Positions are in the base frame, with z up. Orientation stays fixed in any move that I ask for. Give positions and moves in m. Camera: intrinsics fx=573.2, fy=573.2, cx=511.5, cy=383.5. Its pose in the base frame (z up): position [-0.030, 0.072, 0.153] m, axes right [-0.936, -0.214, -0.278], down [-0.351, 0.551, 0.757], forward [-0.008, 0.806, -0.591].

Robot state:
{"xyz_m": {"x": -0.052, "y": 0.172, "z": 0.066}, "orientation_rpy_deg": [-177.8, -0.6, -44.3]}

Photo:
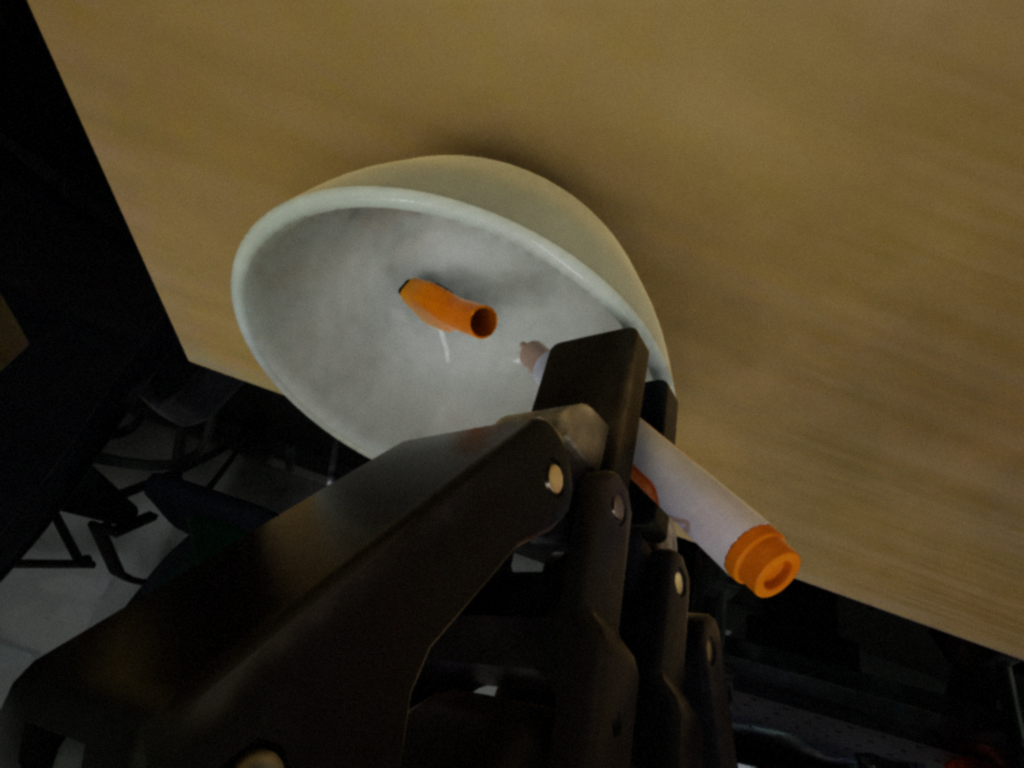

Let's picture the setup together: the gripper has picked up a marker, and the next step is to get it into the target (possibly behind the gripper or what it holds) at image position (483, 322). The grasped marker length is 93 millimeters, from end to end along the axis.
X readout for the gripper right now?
-0.052 m
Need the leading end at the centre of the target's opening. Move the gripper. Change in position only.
{"x": 0.013, "y": 0.010, "z": -0.011}
